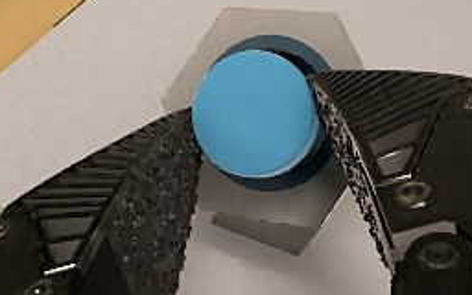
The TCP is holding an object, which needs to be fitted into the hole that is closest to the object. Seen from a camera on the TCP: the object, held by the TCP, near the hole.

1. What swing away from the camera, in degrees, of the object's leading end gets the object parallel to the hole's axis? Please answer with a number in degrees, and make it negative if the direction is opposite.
-8

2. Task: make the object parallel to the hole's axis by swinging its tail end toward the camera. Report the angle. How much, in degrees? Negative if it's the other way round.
-8

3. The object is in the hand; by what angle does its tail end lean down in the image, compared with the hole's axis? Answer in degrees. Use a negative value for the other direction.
-5

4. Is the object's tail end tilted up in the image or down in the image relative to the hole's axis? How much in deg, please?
5 degrees up

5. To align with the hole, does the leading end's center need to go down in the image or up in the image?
up

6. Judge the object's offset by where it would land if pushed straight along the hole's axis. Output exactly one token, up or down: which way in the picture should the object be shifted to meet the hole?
up
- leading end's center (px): (260, 115)
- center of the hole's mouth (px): (267, 110)
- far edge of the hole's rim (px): (208, 108)
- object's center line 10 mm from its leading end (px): (255, 112)
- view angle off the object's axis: 10 degrees
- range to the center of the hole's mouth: 15.6 cm
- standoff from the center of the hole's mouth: 9.9 mm
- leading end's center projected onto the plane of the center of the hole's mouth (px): (270, 116)
